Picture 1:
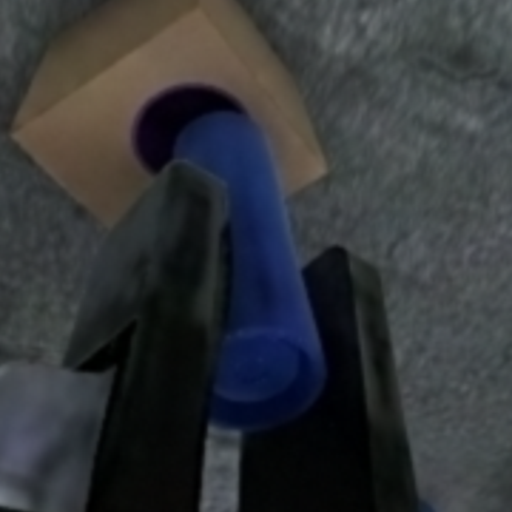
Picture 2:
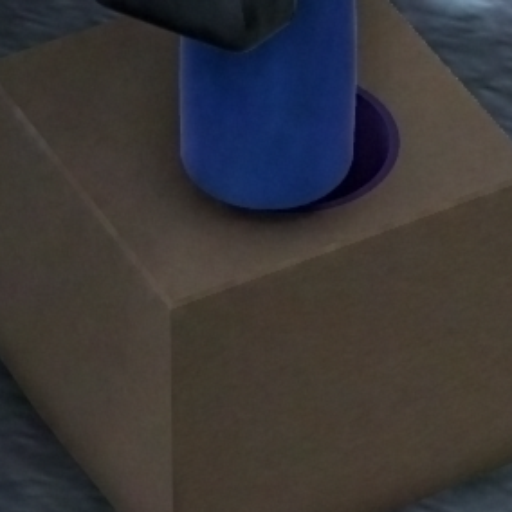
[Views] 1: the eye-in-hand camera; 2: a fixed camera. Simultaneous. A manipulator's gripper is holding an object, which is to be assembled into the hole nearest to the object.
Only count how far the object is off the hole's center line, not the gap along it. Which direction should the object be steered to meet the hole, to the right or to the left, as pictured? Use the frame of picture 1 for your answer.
It should be steered to the left.

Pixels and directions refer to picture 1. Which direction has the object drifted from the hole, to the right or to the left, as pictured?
It has drifted to the right.

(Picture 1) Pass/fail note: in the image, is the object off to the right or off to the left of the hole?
Off to the right

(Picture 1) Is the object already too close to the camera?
No

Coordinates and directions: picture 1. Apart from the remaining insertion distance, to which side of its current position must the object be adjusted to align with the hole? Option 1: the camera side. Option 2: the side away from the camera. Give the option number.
1
